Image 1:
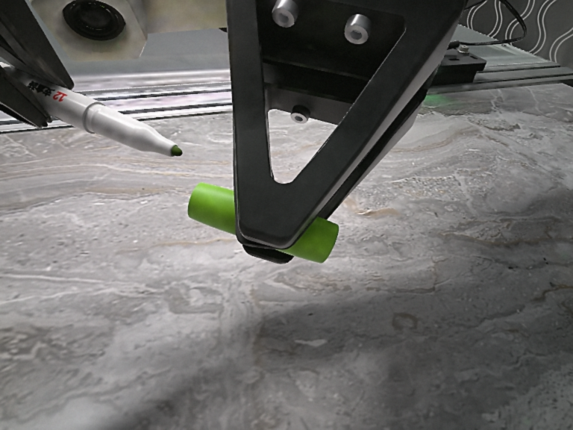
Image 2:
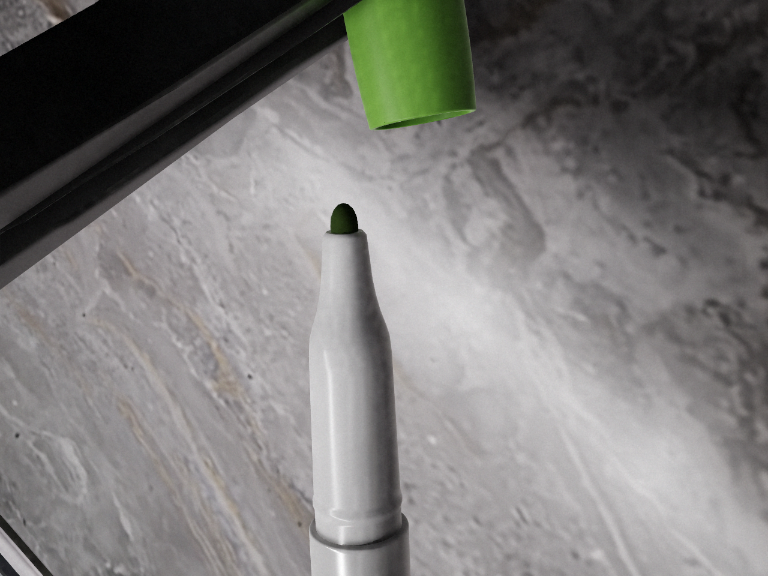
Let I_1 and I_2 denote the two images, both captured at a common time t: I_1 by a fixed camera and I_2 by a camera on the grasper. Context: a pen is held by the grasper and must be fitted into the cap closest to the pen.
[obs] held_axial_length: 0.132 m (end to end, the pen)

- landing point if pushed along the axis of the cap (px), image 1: (203, 160)
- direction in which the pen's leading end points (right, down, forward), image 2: [-0.04, -0.97, -0.22]
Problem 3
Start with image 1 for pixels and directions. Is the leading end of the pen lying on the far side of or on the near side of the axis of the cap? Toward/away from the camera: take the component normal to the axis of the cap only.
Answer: near side
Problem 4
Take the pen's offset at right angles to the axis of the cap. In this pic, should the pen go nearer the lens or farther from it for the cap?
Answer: Farther
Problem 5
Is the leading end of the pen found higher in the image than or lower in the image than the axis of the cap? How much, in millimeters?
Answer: 11.4 mm higher
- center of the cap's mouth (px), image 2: (423, 120)
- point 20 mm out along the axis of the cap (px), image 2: (457, 314)
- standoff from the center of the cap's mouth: 6.6 mm
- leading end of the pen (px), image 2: (343, 202)
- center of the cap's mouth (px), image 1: (196, 200)
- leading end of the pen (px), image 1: (181, 153)
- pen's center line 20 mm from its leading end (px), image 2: (353, 407)
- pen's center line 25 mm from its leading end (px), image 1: (114, 125)
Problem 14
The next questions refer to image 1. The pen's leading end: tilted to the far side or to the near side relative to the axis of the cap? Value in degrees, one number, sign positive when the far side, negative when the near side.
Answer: -9
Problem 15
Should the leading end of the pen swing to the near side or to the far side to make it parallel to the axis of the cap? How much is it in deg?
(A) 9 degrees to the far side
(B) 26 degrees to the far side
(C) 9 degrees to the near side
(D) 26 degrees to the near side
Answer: A
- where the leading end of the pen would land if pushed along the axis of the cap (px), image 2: (329, 131)
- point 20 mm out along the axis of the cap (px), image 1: (134, 180)
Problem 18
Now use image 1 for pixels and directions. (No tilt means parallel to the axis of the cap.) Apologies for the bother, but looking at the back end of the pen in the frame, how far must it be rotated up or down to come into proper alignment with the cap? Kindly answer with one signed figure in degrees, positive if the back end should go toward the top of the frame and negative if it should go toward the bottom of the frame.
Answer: -5°
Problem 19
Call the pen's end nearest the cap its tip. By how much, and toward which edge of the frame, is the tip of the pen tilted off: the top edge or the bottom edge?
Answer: 5° toward the bottom edge
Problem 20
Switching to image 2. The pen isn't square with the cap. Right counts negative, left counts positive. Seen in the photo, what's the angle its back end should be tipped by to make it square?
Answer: -8°
